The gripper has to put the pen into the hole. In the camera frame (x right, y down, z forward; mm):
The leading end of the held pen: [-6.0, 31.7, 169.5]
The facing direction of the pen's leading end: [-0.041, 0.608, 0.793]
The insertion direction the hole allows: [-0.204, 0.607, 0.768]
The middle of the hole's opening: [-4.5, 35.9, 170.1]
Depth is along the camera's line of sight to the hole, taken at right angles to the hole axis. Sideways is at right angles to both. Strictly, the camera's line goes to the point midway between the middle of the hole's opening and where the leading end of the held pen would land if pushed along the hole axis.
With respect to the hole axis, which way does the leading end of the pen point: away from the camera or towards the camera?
away

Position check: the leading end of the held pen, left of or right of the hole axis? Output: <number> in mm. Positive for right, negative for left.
-3.0

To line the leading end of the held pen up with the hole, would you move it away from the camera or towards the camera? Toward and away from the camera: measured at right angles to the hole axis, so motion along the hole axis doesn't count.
towards

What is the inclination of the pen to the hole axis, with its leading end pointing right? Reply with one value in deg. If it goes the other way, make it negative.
9
